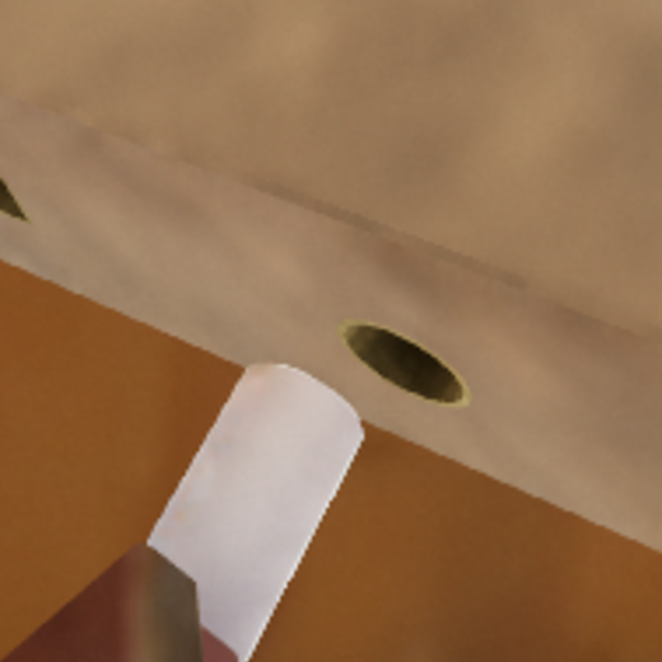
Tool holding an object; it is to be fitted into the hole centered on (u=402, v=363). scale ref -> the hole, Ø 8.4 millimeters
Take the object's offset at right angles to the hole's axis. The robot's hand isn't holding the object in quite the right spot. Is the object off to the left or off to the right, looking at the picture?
It's off to the left.
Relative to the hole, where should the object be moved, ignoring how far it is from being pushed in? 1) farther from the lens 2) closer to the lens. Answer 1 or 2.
1
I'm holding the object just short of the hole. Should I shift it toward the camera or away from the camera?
I should shift it away from the camera.
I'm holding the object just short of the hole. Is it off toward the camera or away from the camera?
It's off toward the camera.
